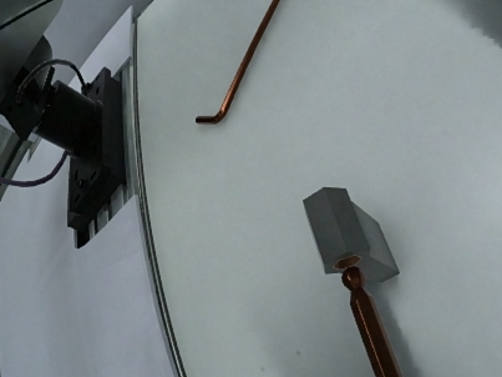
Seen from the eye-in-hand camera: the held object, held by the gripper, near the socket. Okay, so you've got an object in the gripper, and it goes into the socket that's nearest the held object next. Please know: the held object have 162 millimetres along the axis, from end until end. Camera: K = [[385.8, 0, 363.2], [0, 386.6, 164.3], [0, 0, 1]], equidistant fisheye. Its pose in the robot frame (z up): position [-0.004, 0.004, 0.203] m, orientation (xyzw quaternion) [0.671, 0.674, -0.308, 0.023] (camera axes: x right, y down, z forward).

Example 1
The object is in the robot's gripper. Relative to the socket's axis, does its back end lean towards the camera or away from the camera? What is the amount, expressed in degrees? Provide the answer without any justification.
Away, 1.3°
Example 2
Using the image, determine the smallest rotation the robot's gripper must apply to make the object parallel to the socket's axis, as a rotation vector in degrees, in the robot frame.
[0, -1, 2]
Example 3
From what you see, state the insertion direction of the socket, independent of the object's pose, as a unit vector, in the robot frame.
[-0.88, -0.48, 0.00]
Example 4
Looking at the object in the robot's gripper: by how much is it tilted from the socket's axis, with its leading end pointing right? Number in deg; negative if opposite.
1.5
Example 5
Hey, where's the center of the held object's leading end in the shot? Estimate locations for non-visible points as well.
[350, 268]
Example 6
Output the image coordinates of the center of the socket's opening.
[347, 262]
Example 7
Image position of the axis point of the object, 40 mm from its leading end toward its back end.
[387, 372]
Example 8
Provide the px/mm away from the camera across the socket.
1.0
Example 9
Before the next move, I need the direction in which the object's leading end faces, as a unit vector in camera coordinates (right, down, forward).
[-0.32, -0.78, 0.53]
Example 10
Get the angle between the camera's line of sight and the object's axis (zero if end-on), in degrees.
71.5°
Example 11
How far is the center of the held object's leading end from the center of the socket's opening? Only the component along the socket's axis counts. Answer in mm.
3 mm
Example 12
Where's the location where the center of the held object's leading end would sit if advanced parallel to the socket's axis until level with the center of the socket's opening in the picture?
[347, 262]
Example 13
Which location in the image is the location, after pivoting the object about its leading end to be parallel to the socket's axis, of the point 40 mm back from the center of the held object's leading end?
[389, 371]
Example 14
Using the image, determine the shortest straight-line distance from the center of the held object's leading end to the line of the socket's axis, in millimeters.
0 mm
